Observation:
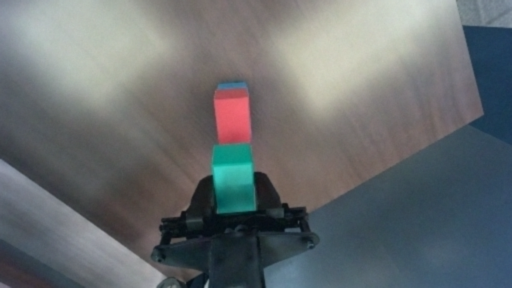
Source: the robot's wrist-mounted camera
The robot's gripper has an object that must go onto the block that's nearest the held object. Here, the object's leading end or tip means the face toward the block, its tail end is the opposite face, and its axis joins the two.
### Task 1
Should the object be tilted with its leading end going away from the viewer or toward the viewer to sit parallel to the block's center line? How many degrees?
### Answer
5° away
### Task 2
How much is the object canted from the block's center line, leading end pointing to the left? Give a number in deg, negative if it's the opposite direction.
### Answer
0
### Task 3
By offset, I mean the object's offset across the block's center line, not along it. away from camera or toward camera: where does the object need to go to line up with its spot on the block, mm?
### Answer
toward camera, 31 mm
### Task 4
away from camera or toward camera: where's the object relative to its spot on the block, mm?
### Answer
away from camera, 31 mm
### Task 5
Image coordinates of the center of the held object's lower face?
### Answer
(234, 172)
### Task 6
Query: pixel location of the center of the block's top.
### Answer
(233, 131)
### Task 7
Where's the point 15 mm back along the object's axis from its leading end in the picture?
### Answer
(234, 184)
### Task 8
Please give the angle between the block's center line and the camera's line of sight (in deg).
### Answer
24
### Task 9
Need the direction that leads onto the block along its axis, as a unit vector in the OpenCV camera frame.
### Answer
[-0.09, -0.45, 0.89]
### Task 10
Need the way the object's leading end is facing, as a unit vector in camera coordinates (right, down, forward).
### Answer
[-0.09, -0.53, 0.84]
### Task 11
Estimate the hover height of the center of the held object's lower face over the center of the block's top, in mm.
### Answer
18
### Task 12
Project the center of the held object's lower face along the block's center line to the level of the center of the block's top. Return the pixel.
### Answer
(234, 161)
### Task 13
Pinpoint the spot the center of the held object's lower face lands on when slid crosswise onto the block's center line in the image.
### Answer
(234, 140)
